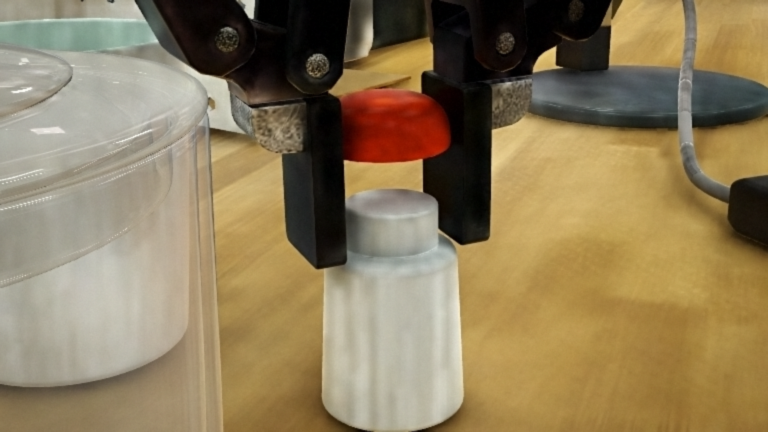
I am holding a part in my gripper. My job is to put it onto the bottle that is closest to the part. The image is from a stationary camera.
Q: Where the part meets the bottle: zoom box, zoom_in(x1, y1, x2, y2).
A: zoom_in(260, 50, 470, 260)
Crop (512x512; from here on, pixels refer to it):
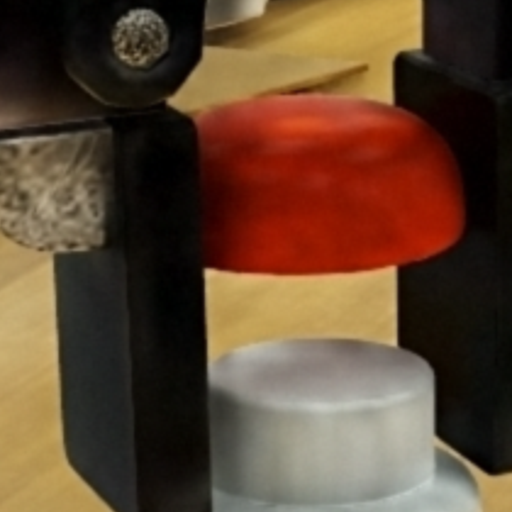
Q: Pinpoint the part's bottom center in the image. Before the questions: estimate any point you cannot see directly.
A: (304, 233)
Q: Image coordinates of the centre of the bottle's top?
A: (317, 368)
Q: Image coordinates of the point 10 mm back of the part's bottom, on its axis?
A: (302, 128)
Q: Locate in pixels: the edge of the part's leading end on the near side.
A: (305, 278)
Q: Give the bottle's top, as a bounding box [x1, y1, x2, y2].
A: [202, 335, 434, 404]
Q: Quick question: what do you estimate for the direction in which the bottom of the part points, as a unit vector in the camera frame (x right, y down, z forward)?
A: [0.02, 0.94, 0.33]
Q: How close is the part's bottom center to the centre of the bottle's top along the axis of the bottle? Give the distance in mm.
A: 12 mm
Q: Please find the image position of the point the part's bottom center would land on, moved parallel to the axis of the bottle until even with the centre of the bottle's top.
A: (306, 362)
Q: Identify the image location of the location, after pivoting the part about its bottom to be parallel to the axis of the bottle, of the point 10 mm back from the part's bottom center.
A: (303, 127)
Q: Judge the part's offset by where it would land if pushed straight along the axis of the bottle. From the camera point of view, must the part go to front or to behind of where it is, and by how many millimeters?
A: To front, 2 mm
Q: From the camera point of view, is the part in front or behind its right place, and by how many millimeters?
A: Behind, 2 mm
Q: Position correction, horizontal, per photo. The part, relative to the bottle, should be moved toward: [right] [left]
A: Right
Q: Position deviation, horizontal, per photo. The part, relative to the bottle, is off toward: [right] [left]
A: Left
